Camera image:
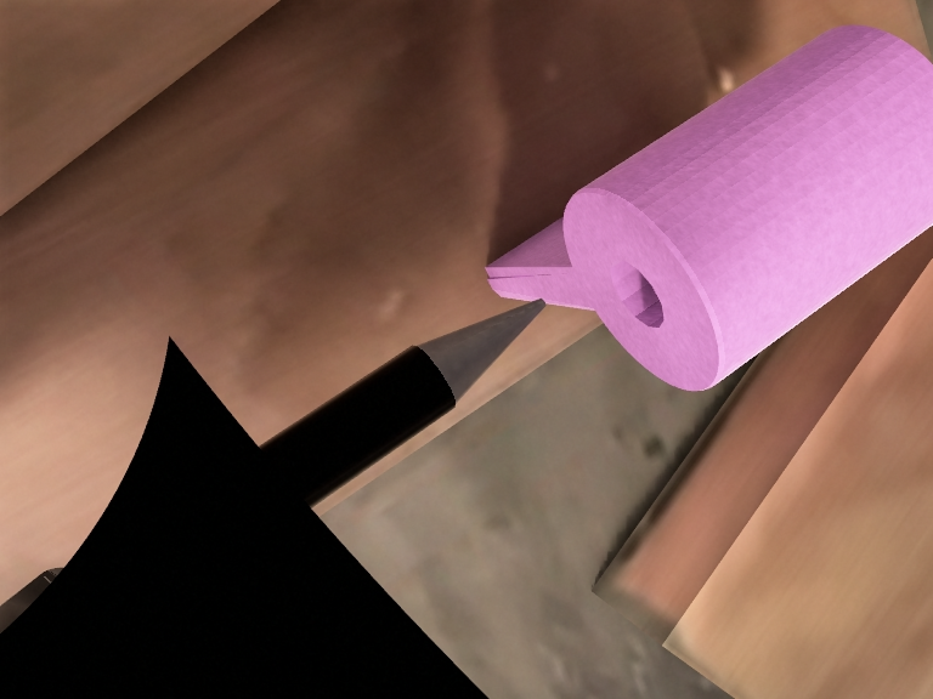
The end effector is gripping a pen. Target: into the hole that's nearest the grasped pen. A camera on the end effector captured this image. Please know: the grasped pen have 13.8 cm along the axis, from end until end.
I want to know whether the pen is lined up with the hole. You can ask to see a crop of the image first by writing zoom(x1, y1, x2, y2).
zoom(260, 40, 710, 490)
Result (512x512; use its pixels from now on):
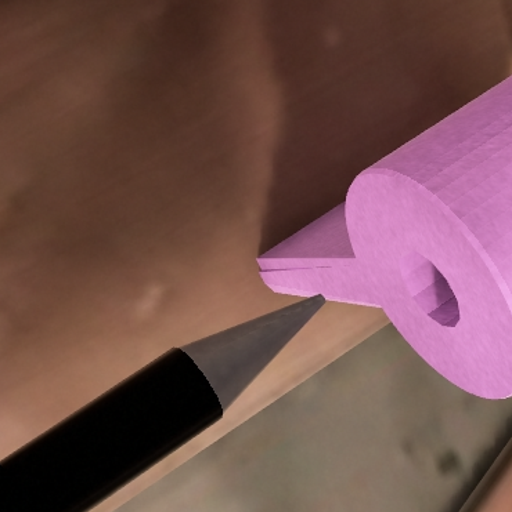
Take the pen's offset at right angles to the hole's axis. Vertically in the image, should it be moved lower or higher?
Lower
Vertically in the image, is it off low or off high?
High
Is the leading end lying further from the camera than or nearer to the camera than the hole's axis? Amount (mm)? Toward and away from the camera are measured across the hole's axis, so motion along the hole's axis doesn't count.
Nearer, 7.0 mm
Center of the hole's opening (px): [428, 288]
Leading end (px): [322, 298]
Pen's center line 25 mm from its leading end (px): [94, 452]
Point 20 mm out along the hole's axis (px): [268, 399]
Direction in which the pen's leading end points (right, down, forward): [0.80, -0.54, 0.25]
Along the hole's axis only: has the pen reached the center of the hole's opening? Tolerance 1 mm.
No
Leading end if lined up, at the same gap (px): [332, 355]
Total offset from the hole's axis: 8.5 mm
